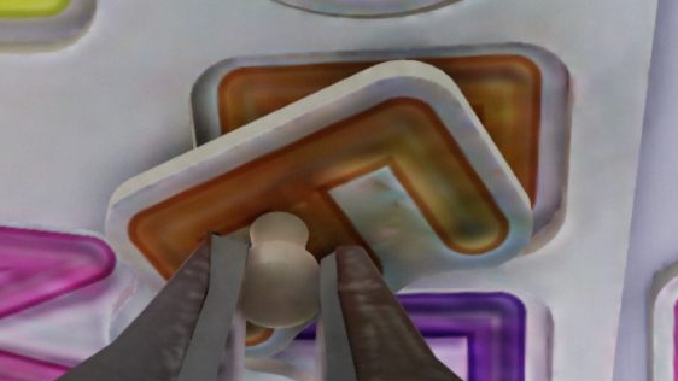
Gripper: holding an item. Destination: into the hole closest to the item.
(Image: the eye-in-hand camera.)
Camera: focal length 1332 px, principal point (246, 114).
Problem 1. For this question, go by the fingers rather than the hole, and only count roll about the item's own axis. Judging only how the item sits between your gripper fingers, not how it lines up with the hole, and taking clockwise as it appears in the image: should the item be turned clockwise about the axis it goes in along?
Yes
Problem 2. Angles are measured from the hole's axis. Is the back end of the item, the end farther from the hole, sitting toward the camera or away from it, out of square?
Away from it
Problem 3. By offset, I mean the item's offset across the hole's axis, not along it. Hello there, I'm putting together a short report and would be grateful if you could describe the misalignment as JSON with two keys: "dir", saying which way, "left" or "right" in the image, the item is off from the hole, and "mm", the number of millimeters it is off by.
{"dir": "left", "mm": 7.7}
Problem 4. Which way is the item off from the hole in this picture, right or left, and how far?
Left, 7.7 mm
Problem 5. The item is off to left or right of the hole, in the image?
Left
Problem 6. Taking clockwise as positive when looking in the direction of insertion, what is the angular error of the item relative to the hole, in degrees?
-27°
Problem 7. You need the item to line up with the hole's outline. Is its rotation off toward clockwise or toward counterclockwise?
It's off toward counterclockwise.
